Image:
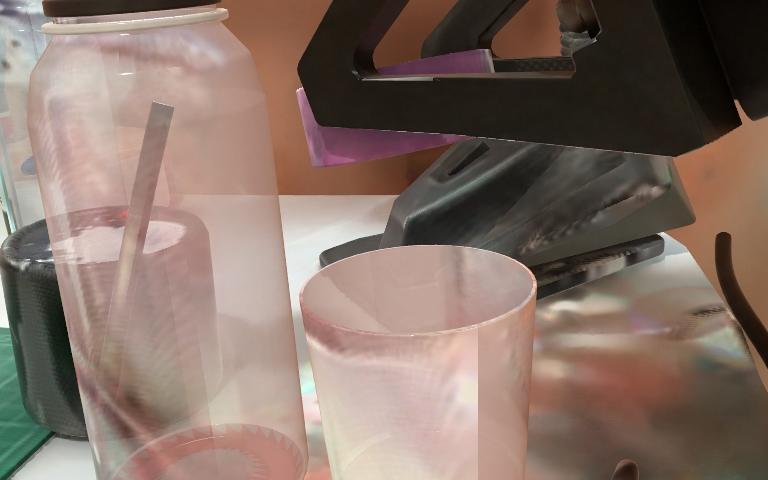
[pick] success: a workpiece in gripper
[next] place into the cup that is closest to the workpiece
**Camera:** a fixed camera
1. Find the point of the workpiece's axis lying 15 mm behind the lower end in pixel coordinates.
(394, 79)
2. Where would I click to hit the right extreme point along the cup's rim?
(532, 277)
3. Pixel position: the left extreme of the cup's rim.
(302, 290)
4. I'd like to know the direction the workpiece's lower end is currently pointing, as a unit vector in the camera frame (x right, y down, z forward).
[0.20, 0.97, 0.15]
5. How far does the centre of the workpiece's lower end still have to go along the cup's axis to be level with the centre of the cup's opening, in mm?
32.6 mm
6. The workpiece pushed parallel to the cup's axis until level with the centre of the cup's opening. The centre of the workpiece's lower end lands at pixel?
(416, 285)
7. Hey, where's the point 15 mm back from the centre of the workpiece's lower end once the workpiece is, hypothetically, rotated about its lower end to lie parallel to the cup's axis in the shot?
(404, 78)
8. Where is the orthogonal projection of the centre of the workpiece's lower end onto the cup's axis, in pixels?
(408, 146)
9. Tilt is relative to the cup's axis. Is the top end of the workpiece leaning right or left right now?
Left
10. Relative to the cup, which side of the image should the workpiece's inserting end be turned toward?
Left
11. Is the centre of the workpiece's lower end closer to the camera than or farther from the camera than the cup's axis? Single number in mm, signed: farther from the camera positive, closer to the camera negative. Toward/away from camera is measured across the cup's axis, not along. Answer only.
-1.1
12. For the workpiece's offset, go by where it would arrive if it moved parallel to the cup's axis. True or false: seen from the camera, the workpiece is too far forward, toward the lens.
True
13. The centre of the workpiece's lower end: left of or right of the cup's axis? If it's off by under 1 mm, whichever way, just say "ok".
ok
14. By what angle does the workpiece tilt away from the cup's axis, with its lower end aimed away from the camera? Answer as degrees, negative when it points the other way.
-10
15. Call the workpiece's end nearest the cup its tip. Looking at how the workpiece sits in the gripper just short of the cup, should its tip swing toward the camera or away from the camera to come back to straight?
Its tip should swing 10° away from the camera.
